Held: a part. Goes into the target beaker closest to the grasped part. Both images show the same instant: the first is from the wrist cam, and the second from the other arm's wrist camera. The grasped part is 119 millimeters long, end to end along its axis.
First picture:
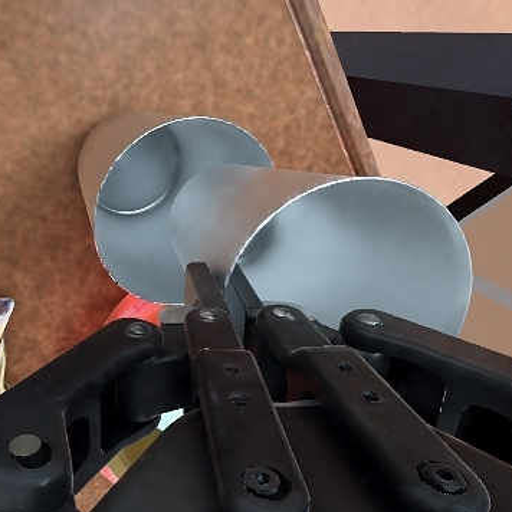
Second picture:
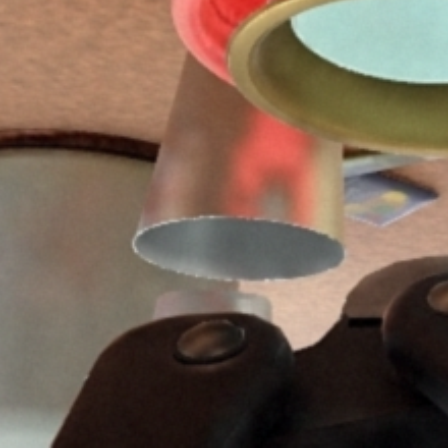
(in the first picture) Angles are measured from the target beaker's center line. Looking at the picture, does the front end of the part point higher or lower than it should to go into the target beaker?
lower

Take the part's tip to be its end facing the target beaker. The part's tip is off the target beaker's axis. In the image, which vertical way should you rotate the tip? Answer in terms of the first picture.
Up

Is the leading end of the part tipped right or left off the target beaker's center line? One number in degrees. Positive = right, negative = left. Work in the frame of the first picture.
7.0

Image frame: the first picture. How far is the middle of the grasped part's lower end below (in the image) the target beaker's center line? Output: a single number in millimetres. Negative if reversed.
-7.1

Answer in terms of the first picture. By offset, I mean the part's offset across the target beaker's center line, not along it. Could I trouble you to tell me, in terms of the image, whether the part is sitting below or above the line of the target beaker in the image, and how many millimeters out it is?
Above, 7.1 mm
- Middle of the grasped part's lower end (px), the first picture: (221, 219)
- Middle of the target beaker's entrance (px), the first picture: (189, 217)
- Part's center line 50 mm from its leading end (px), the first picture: (258, 246)
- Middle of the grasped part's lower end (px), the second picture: (216, 295)
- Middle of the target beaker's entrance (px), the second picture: (241, 250)
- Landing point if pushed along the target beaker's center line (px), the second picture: (221, 250)
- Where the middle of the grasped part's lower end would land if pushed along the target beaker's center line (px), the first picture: (202, 205)

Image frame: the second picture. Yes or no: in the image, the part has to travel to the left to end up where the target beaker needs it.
No

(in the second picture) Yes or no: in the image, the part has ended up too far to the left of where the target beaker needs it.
Yes
